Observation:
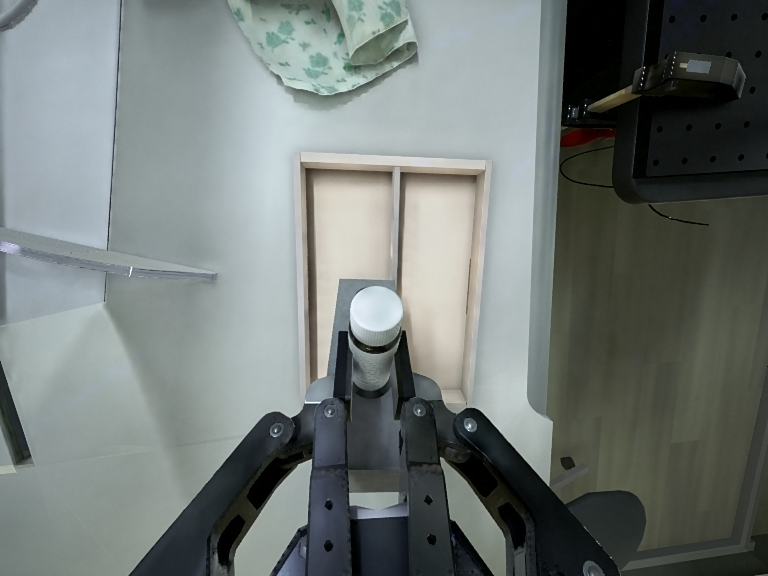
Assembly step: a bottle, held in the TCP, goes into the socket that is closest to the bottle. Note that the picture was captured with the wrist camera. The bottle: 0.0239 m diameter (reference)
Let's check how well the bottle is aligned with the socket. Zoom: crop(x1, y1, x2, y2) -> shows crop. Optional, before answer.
crop(260, 210, 440, 390)
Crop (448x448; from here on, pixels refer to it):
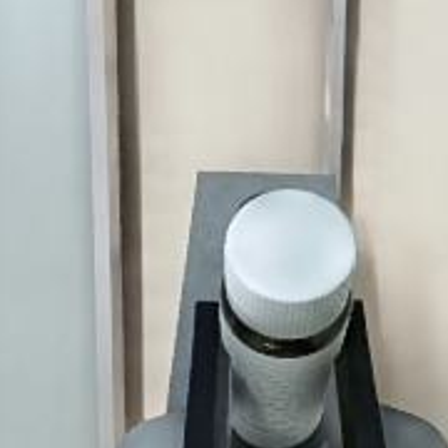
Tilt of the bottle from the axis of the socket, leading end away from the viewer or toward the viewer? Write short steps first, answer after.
If it were straight, the bottle would be seen about 31° from end-on
It's seen about 18° from end-on
Its back end leans 31 - 18 = 13° toward the viewer, so its leading end points away from the viewer
Answer: away
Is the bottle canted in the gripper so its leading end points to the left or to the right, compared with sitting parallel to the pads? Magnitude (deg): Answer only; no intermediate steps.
0°
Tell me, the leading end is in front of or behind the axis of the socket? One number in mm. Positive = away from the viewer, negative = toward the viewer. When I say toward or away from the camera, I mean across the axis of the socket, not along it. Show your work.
Leading end at (274, 403), socket at (275, 418)
Gap along the axis ≈ 3.7 mm
Pushed straight in, it lands at (274, 411)
Its miss has a component of 7.2 px away from the viewer
Scale that way ≈ 3.62 px/mm
Offset = 7.2 / 3.62 = 2.0 mm
Answer: 2.0
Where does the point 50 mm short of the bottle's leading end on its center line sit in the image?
(283, 316)
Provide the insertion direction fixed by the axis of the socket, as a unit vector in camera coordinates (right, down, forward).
[-0.06, 0.74, 0.67]
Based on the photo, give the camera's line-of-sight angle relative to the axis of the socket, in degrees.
30°
